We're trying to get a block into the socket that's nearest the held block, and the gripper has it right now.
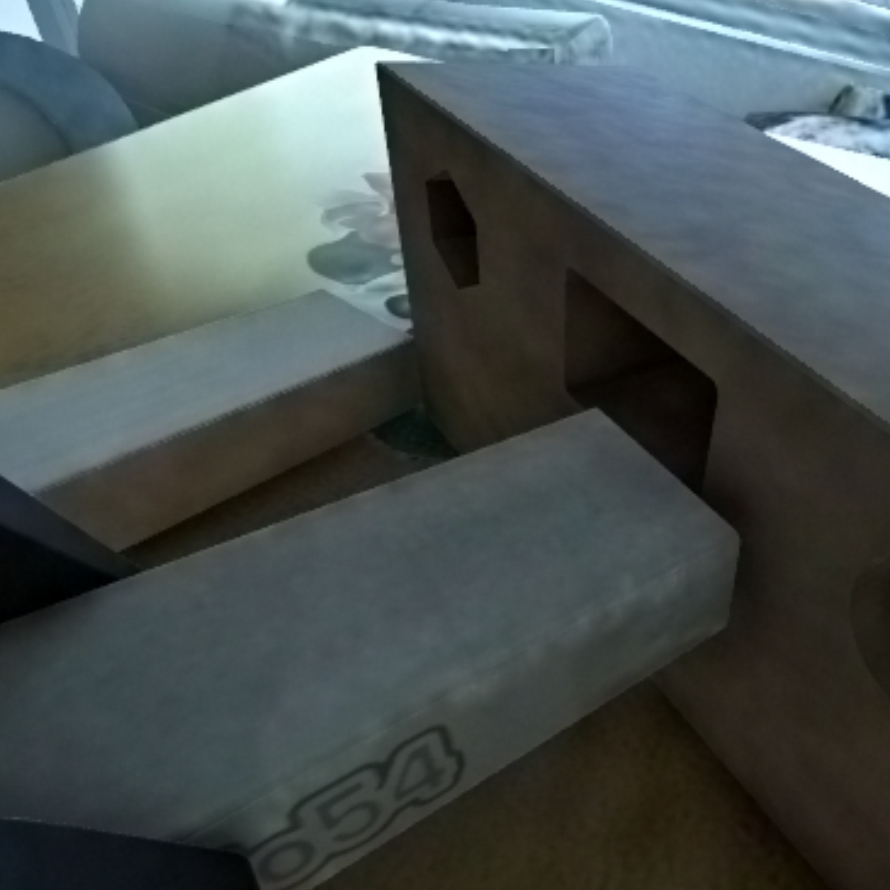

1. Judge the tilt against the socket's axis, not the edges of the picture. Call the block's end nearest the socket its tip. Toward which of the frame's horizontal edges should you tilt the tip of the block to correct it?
Toward the bottom edge

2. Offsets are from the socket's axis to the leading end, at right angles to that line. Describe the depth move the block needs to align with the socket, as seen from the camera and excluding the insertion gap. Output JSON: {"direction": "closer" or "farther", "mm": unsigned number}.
{"direction": "farther", "mm": 1.7}

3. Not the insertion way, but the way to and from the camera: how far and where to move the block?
1.7 mm farther from the camera

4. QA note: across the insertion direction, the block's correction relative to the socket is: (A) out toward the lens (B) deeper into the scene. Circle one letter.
B

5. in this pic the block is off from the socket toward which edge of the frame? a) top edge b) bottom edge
b

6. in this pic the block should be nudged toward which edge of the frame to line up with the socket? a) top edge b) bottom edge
a

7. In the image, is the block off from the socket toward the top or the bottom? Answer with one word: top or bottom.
bottom

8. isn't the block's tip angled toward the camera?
yes
